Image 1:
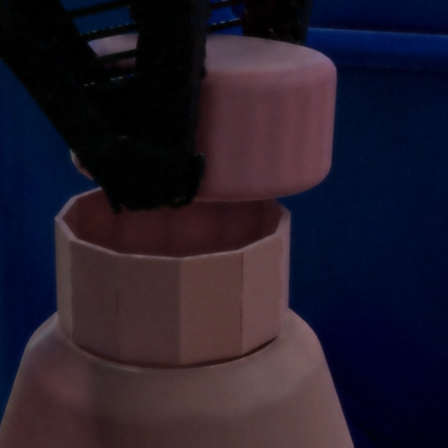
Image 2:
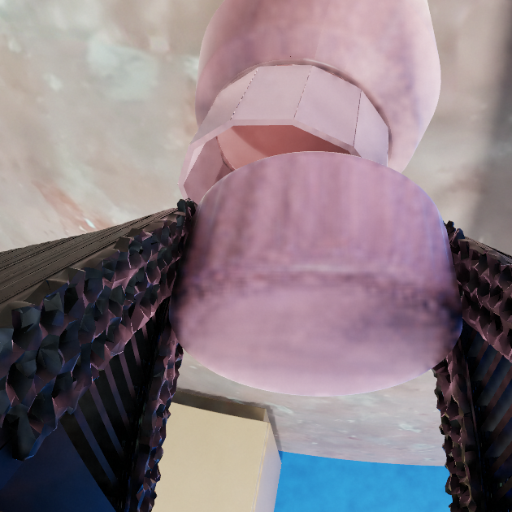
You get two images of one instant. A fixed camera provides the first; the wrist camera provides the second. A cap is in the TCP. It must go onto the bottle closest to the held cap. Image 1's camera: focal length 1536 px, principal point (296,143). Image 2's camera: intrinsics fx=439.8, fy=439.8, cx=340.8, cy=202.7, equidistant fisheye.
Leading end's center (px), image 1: (200,171)
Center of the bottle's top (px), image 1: (173,215)
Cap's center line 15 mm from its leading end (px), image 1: (204,101)
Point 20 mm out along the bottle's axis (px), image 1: (173,122)
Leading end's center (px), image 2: (318,242)
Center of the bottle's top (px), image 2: (279,206)
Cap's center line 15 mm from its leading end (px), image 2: (316,303)
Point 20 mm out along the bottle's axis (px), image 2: (259,280)
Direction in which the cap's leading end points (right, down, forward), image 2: [-0.01, -0.72, 0.70]
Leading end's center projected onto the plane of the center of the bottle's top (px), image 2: (322,220)
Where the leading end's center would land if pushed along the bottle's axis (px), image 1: (200,201)
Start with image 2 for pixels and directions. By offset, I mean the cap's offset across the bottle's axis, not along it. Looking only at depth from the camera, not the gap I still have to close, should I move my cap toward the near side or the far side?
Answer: Toward the near side.
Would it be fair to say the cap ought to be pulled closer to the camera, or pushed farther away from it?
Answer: pulled
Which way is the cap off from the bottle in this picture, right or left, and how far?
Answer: Right, 9.9 mm
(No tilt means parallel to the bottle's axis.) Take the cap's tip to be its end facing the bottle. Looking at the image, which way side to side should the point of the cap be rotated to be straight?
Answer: Right
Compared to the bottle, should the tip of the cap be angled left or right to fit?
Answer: Right.
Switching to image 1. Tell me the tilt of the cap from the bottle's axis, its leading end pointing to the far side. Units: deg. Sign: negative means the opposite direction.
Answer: -6
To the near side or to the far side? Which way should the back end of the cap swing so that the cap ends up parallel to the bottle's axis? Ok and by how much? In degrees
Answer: 6 degrees to the near side
